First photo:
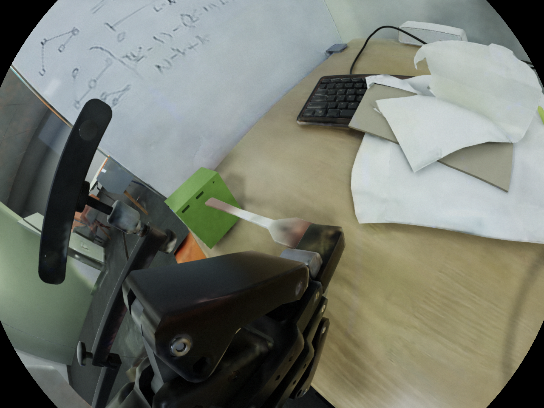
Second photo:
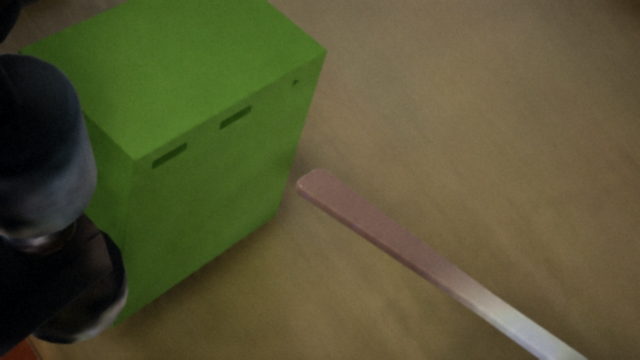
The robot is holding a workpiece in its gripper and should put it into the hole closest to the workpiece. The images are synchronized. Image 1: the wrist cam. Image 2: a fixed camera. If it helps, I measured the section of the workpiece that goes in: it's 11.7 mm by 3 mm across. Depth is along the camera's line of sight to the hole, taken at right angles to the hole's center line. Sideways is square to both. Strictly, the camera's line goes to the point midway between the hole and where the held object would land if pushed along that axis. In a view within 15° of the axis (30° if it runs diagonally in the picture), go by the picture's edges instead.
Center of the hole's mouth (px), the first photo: [199, 195]
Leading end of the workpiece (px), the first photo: [208, 201]
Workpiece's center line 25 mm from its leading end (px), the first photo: [218, 205]
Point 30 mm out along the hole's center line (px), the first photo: [211, 202]
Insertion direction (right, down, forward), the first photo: [-0.71, -0.28, 0.64]
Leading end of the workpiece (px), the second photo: [305, 177]
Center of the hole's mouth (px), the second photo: [235, 117]
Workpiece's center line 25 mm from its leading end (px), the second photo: [377, 228]
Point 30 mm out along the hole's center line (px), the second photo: [311, 184]
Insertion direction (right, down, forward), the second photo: [-0.71, -0.63, 0.32]
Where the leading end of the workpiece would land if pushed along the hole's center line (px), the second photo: [232, 112]
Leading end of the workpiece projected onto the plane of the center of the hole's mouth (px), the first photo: [197, 194]
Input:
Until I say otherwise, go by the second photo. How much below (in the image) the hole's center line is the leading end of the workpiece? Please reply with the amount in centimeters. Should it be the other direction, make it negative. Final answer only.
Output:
-0.04
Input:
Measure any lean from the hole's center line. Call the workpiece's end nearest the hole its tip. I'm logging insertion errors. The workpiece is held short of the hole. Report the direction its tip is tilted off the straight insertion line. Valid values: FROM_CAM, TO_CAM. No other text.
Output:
FROM_CAM
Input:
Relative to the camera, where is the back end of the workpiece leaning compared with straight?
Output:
Toward the camera
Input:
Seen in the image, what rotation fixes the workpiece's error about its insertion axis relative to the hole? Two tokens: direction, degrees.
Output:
anticlockwise 5
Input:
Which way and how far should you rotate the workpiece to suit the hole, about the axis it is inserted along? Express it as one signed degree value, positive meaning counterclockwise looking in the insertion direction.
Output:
+5°
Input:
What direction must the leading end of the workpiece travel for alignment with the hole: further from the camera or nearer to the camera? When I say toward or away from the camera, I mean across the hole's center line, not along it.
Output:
Further
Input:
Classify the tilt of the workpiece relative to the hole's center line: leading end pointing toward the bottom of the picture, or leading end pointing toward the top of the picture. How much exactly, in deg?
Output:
6° down
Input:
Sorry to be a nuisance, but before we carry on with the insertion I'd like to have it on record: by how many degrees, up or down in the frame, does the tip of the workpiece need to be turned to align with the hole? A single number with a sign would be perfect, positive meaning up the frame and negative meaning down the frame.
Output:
+6°
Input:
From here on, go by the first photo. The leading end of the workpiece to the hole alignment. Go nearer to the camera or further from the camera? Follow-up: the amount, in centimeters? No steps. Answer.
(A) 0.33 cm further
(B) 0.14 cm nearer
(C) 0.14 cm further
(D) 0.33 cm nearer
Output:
A
